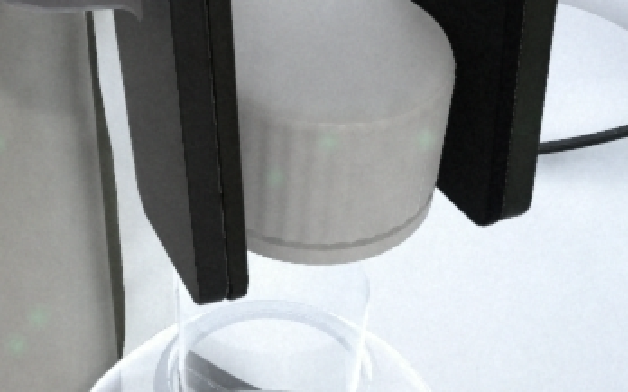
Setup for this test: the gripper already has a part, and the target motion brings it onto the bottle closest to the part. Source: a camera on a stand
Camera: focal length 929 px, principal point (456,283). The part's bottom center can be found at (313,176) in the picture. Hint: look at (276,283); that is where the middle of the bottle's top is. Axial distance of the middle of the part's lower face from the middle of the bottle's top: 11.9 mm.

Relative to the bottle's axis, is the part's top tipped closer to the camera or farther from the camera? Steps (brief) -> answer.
Bottom at (313,176)
10 mm back along its center line: (318,104)
If it were straight, that would be at (318,100)
The difference has a component of 4.0 px closer to the camera
At about 5.2 px/mm, that's 4.0 / 5.2 = 0.8 mm
Its top leans asin(0.8 / 10) = 5° that way, so its bottom points farther from the camera
Answer: Closer
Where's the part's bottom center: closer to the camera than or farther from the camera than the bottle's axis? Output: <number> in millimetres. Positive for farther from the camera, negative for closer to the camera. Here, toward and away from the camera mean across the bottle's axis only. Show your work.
Bottom at (313,176), bottle at (276,283)
Gap along the axis ≈ 11.9 mm
Pushed straight on, it lands at (307,254)
Its miss has a component of 30.1 px farther from the camera
Scale that way ≈ 5.7 px/mm
Offset = 30.1 / 5.7 = 5.3 mm
Answer: 5.3
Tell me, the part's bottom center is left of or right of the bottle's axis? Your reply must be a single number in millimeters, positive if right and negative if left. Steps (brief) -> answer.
Bottom at (313,176), bottle at (276,283)
Gap along the axis ≈ 11.9 mm
Pushed straight on, it lands at (307,254)
Its miss has a component of 29.0 px right
Scale that way ≈ 8.54 px/mm
Offset = 29.0 / 8.54 = 3.4 mm
Answer: 3.4
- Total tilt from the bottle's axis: 4°
